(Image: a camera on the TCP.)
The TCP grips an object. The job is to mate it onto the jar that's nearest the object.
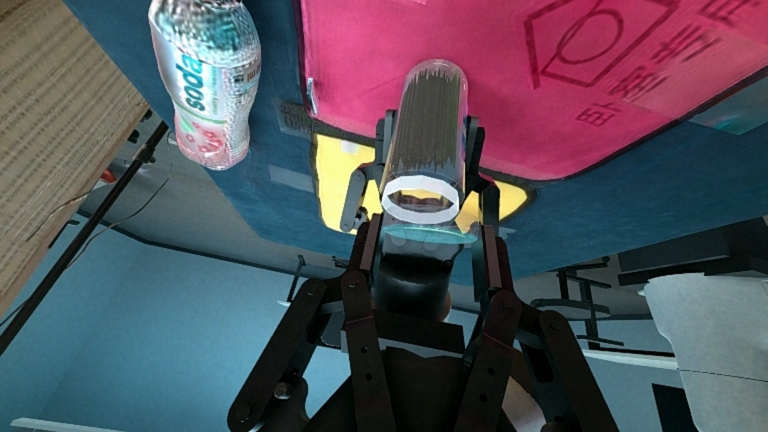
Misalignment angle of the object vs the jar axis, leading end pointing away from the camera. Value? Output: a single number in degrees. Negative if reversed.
-14
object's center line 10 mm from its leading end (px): [428, 233]
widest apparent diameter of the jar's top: 77 px
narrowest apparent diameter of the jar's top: 36 px
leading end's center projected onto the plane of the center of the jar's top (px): [431, 206]
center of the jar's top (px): [418, 208]
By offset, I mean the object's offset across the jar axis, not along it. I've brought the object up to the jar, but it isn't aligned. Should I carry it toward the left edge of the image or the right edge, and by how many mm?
The left edge, 7.4 mm
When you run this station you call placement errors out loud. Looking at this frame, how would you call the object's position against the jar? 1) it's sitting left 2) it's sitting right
2
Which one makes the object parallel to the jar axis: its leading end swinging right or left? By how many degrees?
right, 1°
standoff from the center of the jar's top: 7.1 mm
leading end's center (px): [430, 216]
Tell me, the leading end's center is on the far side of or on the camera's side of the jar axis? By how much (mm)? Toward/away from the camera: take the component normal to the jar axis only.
camera's side, 4.6 mm
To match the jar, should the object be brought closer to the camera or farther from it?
Farther
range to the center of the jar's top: 16.2 cm
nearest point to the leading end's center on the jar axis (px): [417, 218]
